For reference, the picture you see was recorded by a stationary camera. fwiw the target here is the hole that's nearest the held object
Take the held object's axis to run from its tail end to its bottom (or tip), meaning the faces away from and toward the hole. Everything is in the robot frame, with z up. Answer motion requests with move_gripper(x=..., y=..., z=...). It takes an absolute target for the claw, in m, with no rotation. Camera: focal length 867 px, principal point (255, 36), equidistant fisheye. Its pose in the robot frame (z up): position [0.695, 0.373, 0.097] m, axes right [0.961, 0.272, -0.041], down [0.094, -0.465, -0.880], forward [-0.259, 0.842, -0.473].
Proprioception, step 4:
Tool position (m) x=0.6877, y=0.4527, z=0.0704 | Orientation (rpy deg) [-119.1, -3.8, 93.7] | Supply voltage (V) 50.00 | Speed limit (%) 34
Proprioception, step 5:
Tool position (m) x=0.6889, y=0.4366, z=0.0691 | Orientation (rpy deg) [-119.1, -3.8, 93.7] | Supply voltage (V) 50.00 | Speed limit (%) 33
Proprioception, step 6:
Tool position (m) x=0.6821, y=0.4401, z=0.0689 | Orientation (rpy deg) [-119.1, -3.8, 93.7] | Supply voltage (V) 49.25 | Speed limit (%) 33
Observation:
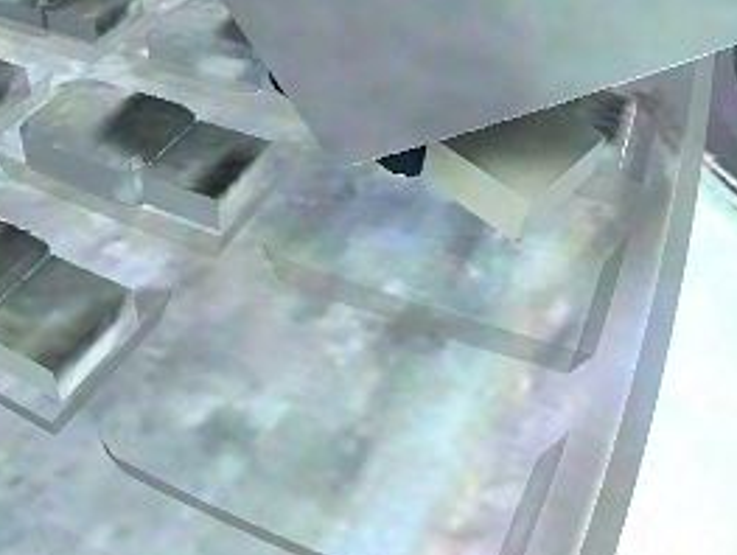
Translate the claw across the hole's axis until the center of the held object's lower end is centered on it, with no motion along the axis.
move_gripper(x=0.6858, y=0.4422, z=0.0689)
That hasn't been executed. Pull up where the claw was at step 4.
x=0.6877, y=0.4527, z=0.0704
